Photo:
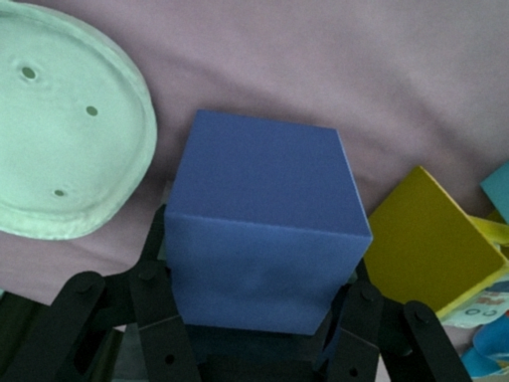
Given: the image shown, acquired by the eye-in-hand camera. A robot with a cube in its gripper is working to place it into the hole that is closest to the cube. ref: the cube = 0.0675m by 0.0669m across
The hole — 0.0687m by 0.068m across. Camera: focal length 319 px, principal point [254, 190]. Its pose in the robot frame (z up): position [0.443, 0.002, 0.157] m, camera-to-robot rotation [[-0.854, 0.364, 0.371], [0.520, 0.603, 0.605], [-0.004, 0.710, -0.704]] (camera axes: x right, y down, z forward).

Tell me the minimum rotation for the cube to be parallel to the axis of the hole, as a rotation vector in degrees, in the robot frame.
[-3, 2, 1]
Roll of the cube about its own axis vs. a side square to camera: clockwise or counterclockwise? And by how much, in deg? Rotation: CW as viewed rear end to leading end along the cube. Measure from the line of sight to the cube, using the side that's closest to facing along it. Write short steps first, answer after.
Across its leading end, its midline runs from [182, 260] to [306, 273]
Square to the camera, that would run from [185, 253] to [306, 282]
So it's rolled about 9° counterclockwise
Answer: counterclockwise, 9°
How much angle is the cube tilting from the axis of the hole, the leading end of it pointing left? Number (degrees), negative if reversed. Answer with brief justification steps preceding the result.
Leading end at [245, 267]
50 mm back along its center line: [261, 200]
If it were straight, that would be at [259, 205]
The difference has a component of 1.2 px right
At about 2.33 px/mm, that's 1.2 / 2.33 = 0.5 mm
Its rear end leans asin(0.5 / 50) = 1° that way, so its leading end points left
Answer: 1
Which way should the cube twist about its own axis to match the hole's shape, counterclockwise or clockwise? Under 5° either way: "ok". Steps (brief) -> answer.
Across its leading end, its midline runs from [182, 260] to [306, 273]
Matched to the hole, that would run from [182, 262] to [306, 272]
So it's rolled about 2° clockwise
Answer: ok
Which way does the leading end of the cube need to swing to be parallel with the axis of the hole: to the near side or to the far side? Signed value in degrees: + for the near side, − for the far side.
-3
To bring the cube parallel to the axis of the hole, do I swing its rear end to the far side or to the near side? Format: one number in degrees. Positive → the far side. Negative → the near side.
-3
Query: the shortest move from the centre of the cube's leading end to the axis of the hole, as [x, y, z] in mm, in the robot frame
[0.5, -0.4, -0.5]
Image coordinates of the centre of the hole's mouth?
[243, 271]
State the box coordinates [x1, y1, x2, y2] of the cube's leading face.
[168, 214, 314, 336]
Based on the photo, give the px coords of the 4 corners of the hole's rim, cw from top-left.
[189, 218], [298, 227], [311, 339], [168, 332]
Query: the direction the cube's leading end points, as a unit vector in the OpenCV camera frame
[-0.15, 0.74, 0.66]
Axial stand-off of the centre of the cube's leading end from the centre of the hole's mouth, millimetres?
5.1 mm
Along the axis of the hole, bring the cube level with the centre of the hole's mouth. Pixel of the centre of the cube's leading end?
[244, 272]
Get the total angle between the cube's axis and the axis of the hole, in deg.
4°
